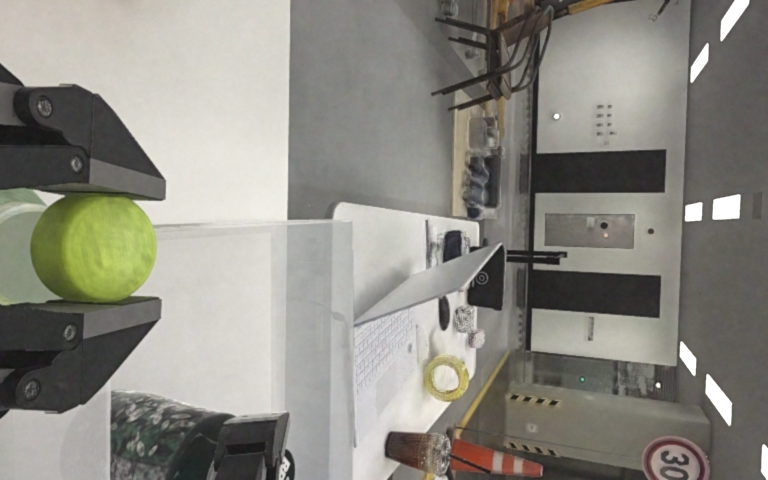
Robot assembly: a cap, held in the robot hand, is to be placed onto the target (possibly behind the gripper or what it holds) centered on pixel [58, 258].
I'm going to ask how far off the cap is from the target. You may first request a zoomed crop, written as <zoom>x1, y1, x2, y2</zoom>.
<zoom>0, 160, 210, 370</zoom>
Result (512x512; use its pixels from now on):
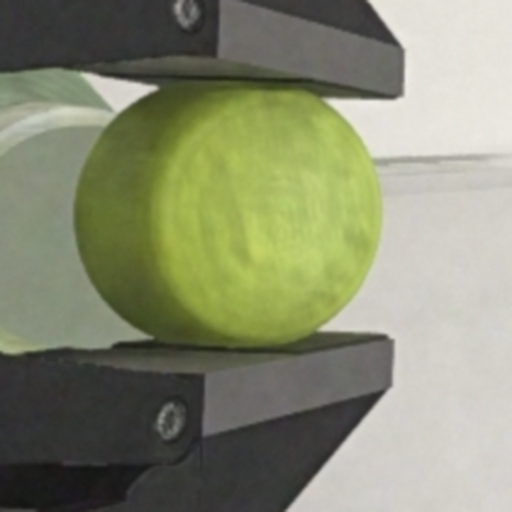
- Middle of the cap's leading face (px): [211, 213]
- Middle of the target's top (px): [143, 241]
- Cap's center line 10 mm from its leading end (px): [271, 213]
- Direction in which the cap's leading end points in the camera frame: [-0.91, 0.00, 0.41]
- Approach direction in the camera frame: [-0.93, -0.03, 0.37]
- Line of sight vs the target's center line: 35.8°
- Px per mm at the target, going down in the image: 8.9
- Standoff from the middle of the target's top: 4.0 mm
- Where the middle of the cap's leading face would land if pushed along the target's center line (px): [187, 212]
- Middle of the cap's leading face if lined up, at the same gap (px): [168, 242]
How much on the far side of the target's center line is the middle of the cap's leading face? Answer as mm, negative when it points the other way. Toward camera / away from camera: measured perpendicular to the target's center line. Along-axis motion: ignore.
5.0
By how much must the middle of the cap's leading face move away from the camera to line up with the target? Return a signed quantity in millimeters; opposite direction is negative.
-5.0
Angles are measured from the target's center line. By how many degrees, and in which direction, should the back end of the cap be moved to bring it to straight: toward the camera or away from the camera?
2.9°, away from the camera
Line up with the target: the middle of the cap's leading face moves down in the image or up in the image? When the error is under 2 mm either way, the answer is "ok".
Down
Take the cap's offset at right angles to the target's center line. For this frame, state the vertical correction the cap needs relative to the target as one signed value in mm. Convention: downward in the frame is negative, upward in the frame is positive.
-3.6 mm
